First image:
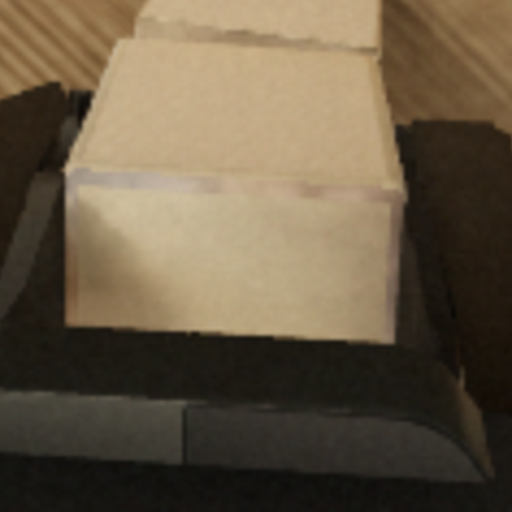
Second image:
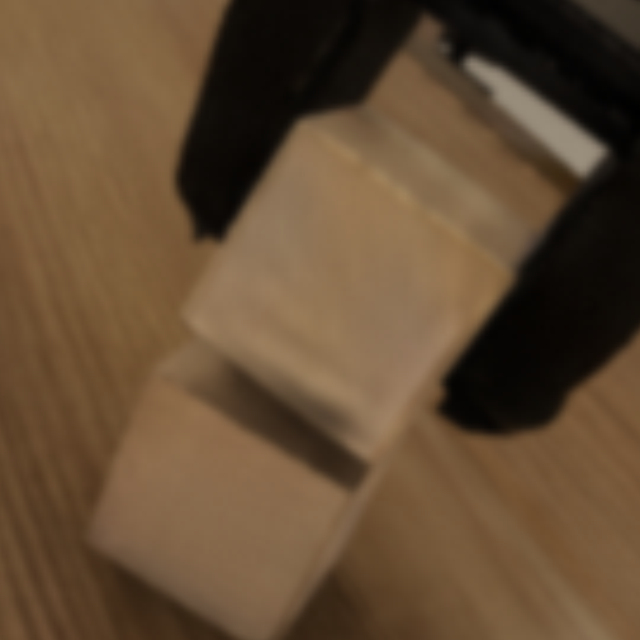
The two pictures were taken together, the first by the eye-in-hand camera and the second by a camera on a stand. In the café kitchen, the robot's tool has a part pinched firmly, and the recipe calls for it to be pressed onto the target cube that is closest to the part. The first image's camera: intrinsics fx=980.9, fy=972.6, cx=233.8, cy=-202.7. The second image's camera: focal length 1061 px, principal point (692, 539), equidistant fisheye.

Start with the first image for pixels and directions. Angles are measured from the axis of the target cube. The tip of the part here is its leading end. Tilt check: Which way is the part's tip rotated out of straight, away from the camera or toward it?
The tip is rotated 5° away from the camera.

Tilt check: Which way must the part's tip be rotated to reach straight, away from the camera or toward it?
The tip must be rotated 5° toward the camera.

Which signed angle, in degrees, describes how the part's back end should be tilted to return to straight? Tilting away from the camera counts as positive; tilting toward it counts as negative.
+5°

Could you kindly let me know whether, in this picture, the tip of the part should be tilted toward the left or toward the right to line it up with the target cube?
The tip should be tilted toward the right.

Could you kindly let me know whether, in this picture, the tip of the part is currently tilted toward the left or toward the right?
The tip is tilted toward the left.

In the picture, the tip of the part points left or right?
left

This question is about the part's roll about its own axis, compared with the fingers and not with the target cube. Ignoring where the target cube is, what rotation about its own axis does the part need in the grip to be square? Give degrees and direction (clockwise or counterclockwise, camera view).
2° counterclockwise
